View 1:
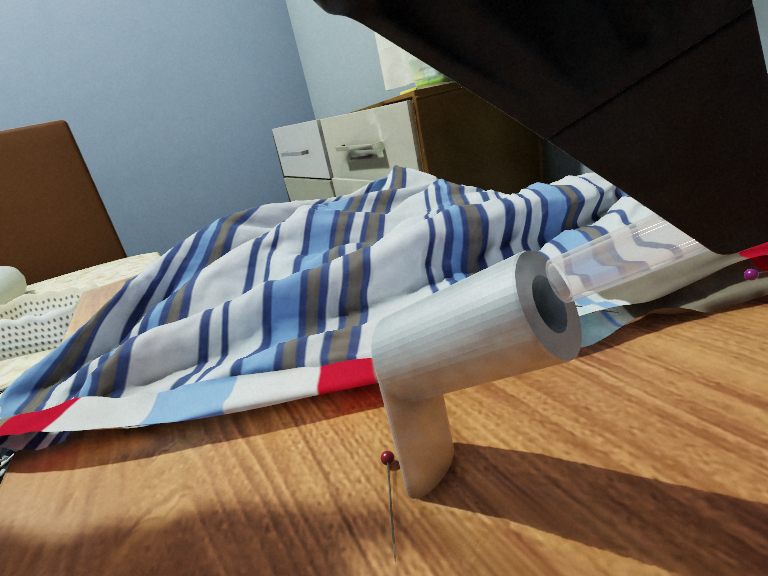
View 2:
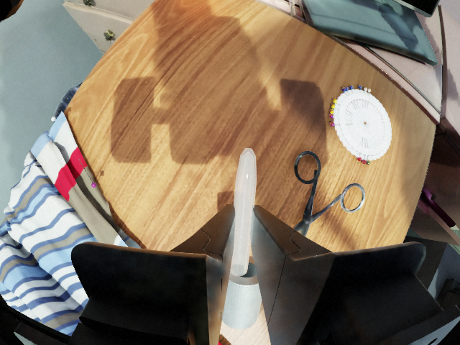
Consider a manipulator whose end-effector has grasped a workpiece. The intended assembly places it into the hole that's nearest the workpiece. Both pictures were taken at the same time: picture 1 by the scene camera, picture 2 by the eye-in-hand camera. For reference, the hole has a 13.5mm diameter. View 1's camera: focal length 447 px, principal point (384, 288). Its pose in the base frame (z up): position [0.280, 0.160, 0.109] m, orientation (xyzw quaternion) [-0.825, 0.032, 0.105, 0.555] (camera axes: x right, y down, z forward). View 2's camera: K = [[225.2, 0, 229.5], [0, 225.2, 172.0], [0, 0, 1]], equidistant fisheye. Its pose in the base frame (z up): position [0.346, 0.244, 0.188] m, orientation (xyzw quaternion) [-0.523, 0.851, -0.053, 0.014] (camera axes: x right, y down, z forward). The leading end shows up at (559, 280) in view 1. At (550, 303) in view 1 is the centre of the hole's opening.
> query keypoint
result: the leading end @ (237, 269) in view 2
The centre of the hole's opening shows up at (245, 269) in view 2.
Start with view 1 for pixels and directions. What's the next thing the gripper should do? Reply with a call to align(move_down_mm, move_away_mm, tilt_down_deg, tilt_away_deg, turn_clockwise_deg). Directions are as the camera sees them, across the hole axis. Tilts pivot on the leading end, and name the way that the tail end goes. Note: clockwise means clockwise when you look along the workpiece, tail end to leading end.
align(4.0, -3.8, 0, 0, 0)
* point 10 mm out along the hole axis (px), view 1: (594, 287)
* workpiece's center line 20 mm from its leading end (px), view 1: (653, 243)
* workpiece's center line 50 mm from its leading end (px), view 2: (245, 187)
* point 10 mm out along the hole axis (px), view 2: (247, 256)
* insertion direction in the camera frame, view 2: [-0.06, 0.94, 0.33]
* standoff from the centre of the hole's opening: 2.3 mm
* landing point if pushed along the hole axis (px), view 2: (237, 272)
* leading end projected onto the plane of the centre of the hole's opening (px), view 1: (549, 284)
